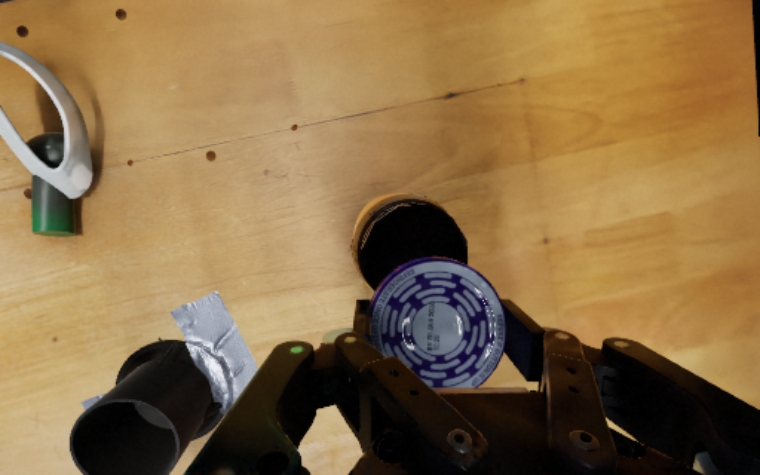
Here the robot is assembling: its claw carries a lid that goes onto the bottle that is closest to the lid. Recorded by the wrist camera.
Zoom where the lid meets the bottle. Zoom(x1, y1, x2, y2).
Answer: zoom(280, 50, 620, 390)
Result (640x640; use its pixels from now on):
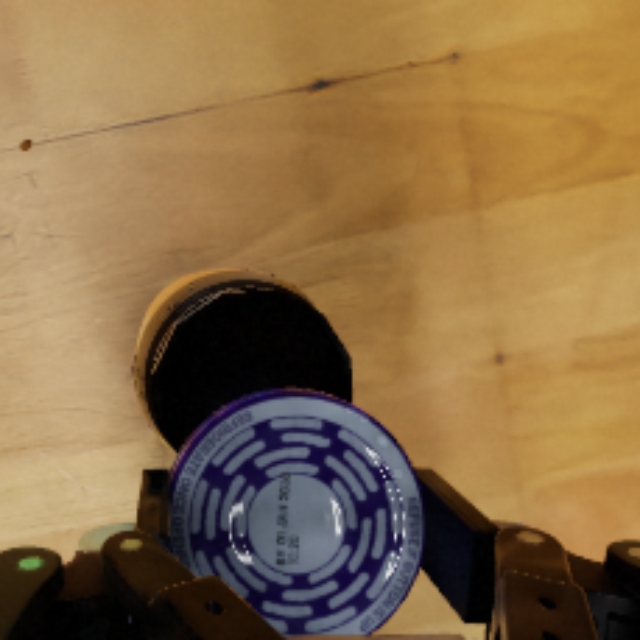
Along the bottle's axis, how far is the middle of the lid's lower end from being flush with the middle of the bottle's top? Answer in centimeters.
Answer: Unclear when looking along the axis: probably 0.90 to 2.80 cm. A look from the side would settle it.
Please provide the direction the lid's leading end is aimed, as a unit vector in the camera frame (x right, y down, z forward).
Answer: [-0.03, 0.05, 1.00]
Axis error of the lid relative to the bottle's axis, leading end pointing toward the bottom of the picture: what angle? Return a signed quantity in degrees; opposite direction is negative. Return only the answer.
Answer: 10
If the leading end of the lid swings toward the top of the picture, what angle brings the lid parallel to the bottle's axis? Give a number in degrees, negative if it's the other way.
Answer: 10
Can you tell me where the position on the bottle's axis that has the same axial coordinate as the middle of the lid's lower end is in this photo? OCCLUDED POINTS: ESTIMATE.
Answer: (270, 409)
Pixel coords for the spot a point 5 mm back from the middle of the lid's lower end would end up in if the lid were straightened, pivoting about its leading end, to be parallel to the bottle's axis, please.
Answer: (294, 524)
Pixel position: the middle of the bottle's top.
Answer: (254, 392)
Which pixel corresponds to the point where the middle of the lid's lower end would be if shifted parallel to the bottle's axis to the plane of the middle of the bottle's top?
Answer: (271, 486)
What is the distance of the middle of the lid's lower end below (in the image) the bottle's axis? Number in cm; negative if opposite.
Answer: 2.84
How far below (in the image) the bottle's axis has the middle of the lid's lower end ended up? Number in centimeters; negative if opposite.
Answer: 2.84
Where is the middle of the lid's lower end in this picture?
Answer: (289, 516)
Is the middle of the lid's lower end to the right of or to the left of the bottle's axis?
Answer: Right
